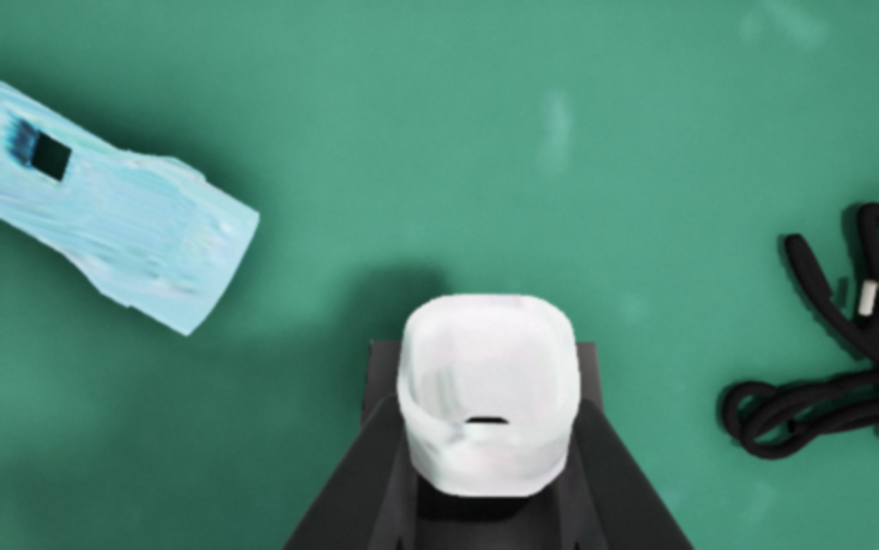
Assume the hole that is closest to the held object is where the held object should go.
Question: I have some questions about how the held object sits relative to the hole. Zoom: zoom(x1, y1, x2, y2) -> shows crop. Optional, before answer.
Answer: zoom(310, 160, 700, 550)
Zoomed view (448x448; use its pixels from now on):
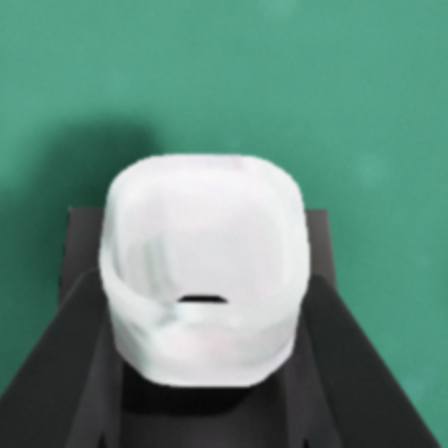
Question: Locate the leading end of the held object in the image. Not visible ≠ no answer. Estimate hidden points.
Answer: (202, 320)
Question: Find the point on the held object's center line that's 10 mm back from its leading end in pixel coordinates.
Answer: (203, 266)
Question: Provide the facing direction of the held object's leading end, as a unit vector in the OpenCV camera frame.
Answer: [0.05, 0.73, 0.68]
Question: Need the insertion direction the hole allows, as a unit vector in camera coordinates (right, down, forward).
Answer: [0.05, 0.61, 0.79]
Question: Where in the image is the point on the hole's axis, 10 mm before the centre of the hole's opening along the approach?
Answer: (173, 300)
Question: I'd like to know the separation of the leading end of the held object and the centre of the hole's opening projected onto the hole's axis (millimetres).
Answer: 10.9
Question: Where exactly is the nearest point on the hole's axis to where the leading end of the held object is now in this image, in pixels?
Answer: (173, 296)
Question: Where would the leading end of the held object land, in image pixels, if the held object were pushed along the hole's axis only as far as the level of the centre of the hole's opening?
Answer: (202, 355)
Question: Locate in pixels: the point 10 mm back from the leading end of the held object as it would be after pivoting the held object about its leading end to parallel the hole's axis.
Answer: (203, 280)
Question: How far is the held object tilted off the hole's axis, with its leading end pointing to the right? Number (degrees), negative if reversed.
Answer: 0
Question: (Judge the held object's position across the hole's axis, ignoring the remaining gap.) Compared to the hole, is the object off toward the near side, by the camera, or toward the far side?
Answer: Toward the near side, 2.9 mm.
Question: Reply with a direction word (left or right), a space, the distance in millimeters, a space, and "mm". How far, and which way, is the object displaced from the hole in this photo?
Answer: right 3.3 mm
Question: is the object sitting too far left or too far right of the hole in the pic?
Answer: too far right
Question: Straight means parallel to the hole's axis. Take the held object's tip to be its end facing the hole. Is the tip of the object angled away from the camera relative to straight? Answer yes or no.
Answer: no
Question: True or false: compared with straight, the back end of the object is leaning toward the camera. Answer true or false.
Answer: false
